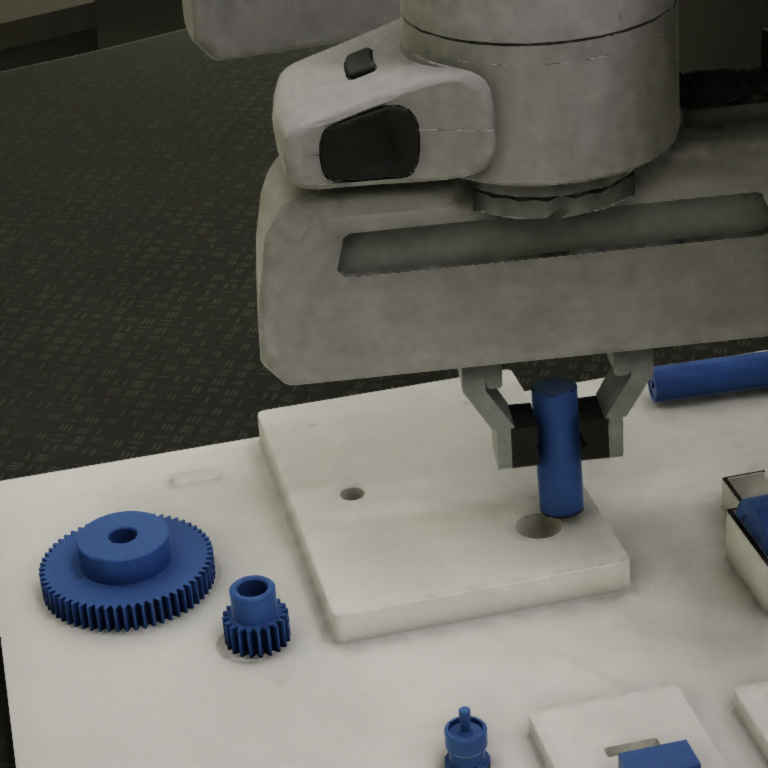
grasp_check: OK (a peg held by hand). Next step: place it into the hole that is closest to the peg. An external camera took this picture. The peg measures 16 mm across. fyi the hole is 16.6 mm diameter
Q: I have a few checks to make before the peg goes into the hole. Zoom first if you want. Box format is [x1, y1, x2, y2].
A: [400, 350, 660, 610]
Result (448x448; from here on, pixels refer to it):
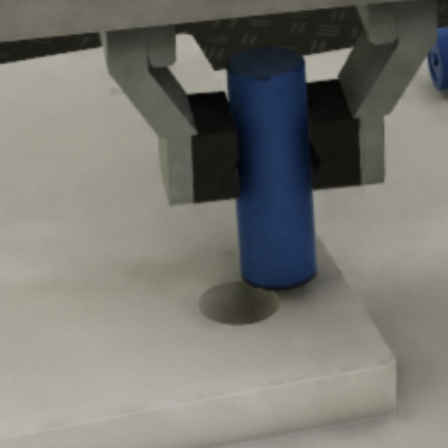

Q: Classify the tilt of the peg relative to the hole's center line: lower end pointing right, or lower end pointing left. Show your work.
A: Lower end at (279, 273)
30 mm back along its center line: (270, 144)
If it were straight, that would be at (275, 149)
The difference has a component of 4.7 px left
At about 4.9 px/mm, that's 4.7 / 4.9 = 1.0 mm
Its top leans asin(1.0 / 30) = 2° that way, so its lower end points right
Final answer: right

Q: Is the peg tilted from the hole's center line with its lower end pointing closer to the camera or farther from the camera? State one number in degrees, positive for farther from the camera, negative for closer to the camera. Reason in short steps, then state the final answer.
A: Lower end at (279, 273)
30 mm back along its center line: (270, 144)
If it were straight, that would be at (275, 149)
The difference has a component of 5.5 px farther from the camera
At about 2.44 px/mm, that's 5.5 / 2.44 = 2.3 mm
Its top leans asin(2.3 / 30) = 4° that way, so its lower end points closer to the camera
Final answer: -4

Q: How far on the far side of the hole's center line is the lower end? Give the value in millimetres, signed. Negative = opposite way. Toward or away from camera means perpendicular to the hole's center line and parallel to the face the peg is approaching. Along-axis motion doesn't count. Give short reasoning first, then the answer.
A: Lower end at (279, 273), hole at (239, 302)
Gap along the axis ≈ 1.5 mm
Pushed straight in, it lands at (279, 280)
Its miss has a component of 21.1 px farther from the camera
Scale that way ≈ 2.58 px/mm
Offset = 21.1 / 2.58 = 8.2 mm
Final answer: 8.2
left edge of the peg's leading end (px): (240, 276)
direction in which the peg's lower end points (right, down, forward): [0.09, 0.91, 0.40]
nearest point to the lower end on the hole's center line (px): (238, 296)
